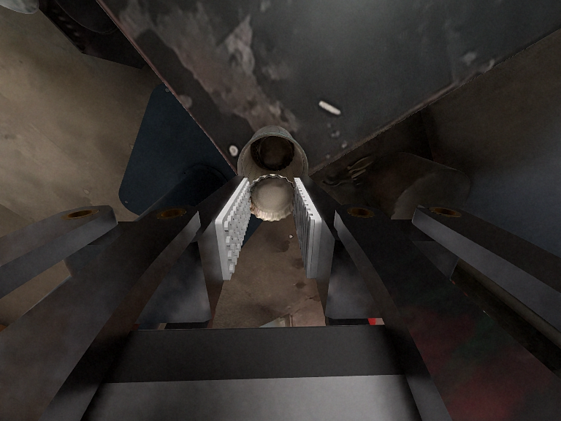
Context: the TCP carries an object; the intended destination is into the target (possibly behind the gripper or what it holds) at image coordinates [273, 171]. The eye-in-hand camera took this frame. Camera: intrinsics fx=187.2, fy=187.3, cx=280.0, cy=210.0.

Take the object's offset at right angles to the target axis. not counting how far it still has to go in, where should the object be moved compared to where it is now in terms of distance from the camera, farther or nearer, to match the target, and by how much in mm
nearer, 13.1 mm
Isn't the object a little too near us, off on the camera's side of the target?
No
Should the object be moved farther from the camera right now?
No
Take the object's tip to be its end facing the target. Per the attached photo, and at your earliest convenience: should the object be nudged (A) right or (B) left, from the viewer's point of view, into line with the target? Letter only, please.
A
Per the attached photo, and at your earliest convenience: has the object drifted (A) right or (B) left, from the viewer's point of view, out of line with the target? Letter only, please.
B
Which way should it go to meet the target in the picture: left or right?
Right
